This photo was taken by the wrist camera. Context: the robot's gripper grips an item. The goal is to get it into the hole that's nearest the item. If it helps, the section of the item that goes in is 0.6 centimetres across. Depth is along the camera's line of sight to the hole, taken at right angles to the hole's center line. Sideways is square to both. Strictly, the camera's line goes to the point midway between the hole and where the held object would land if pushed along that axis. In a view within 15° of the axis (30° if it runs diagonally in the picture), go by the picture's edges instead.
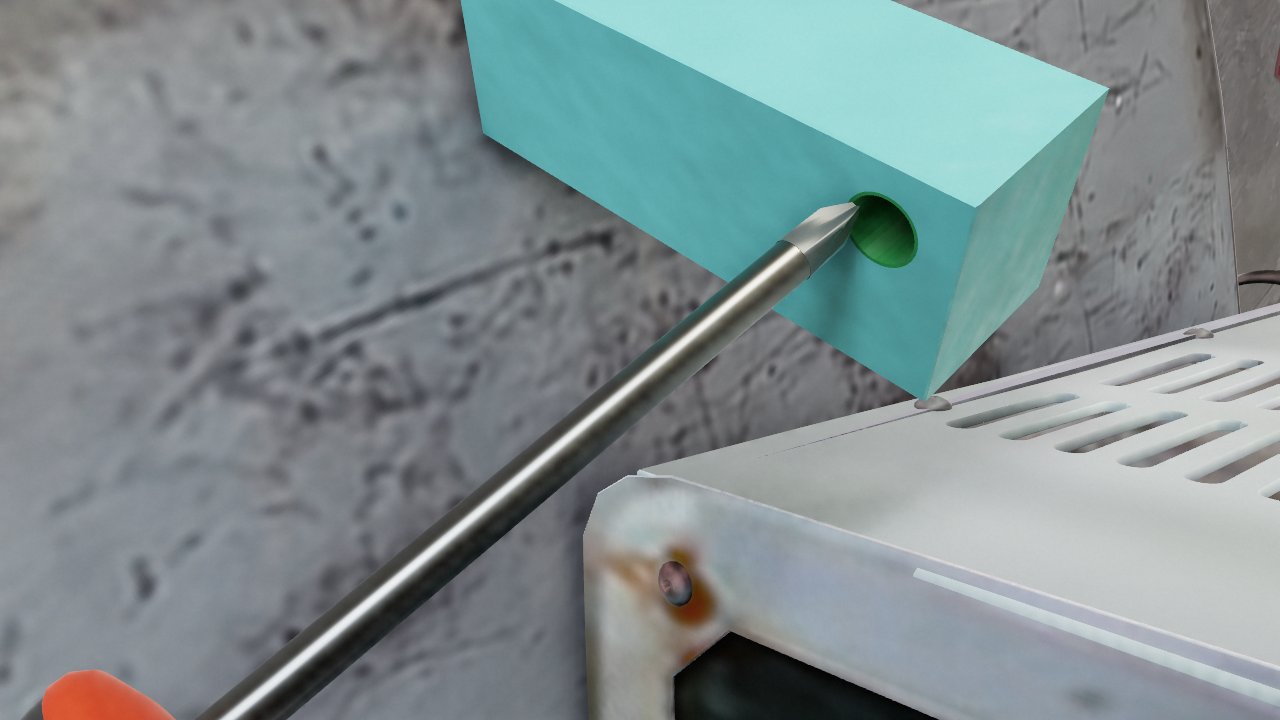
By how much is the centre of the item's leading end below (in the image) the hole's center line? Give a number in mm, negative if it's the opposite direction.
-4.2
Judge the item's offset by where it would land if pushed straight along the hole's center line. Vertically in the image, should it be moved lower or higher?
Lower
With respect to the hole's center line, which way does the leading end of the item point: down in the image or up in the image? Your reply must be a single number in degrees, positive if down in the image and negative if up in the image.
-0.3
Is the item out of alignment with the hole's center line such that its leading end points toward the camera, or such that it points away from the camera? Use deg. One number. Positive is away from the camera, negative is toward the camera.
-7.6
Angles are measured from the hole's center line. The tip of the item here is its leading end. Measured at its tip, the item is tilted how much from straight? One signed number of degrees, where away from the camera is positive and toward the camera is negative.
-7.6°
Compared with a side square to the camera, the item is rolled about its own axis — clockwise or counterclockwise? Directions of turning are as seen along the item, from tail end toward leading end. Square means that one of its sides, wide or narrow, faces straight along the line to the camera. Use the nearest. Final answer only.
counterclockwise
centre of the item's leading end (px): (855, 207)
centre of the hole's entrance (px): (880, 230)
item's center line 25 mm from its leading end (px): (719, 321)
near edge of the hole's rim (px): (902, 212)
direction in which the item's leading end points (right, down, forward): [0.73, -0.59, 0.35]
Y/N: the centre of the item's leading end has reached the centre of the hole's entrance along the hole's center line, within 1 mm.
yes
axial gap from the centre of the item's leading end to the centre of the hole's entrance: 0.6 mm
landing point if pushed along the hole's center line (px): (858, 205)
